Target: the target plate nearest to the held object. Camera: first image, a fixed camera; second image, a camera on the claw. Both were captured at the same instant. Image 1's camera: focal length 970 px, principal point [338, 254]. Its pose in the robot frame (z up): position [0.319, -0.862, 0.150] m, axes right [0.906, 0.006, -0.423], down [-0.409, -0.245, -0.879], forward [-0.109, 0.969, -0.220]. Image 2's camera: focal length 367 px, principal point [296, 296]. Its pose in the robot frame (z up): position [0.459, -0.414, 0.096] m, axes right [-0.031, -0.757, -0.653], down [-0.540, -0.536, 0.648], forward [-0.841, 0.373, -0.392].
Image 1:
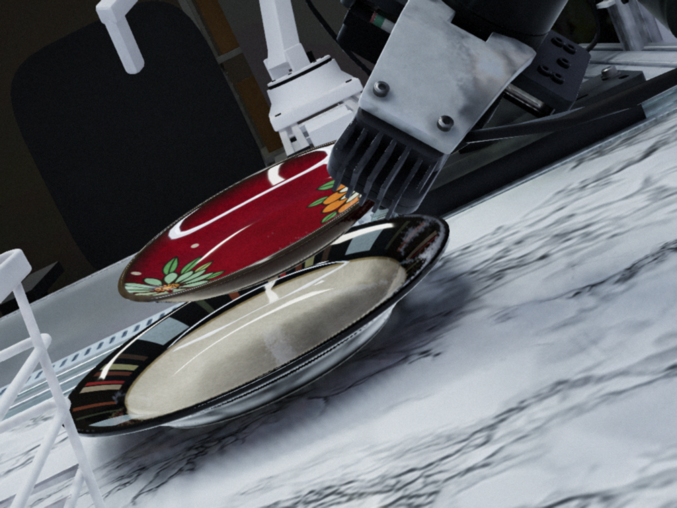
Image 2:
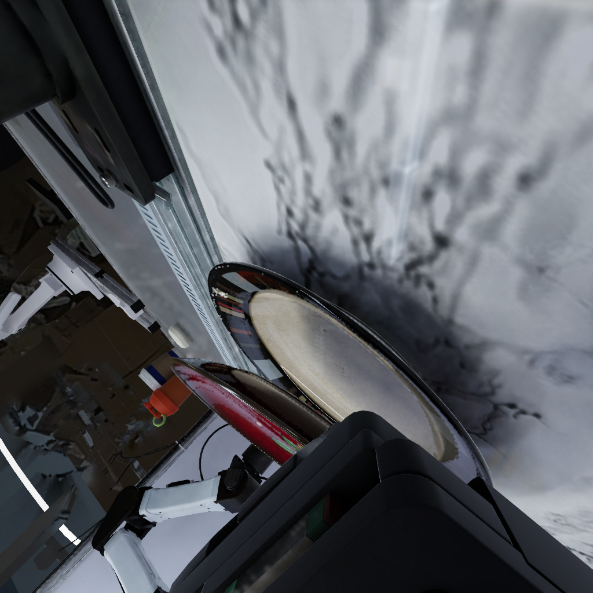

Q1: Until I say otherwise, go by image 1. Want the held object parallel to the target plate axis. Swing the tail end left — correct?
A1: no
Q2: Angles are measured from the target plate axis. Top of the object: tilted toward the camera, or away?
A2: Toward
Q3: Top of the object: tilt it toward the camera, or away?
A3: Away
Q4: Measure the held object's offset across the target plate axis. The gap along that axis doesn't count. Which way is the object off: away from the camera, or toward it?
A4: toward
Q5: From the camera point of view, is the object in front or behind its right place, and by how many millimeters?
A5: In front, 12 mm
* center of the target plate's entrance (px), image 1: [253, 311]
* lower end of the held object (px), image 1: [278, 242]
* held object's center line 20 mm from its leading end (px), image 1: [260, 209]
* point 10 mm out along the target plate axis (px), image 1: [245, 294]
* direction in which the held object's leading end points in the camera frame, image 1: [0.43, 0.84, 0.32]
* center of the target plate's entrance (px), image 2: [322, 393]
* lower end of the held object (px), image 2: [301, 423]
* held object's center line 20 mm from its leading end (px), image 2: [281, 453]
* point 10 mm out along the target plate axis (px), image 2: [313, 404]
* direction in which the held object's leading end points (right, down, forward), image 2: [0.57, -0.71, 0.42]
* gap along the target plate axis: 30 mm
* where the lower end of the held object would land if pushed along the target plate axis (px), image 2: [333, 385]
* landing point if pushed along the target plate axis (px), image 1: [303, 292]
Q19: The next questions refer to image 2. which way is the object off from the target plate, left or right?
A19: right
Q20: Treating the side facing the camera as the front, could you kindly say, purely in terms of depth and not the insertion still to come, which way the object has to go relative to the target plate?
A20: Toward the back
